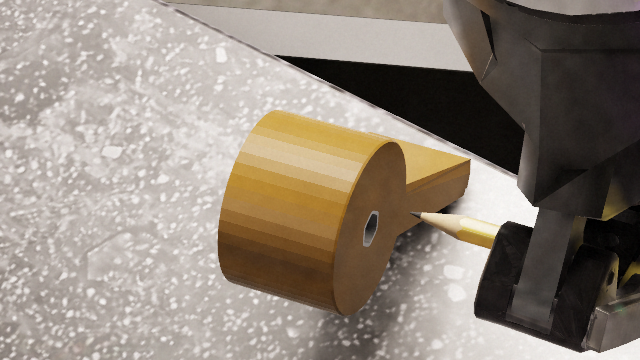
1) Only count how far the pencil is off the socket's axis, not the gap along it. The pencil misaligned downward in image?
No
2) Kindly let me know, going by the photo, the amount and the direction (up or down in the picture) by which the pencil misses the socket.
Up, 7.1 mm
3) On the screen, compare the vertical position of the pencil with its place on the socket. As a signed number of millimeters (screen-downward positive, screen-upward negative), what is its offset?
-7.1 mm
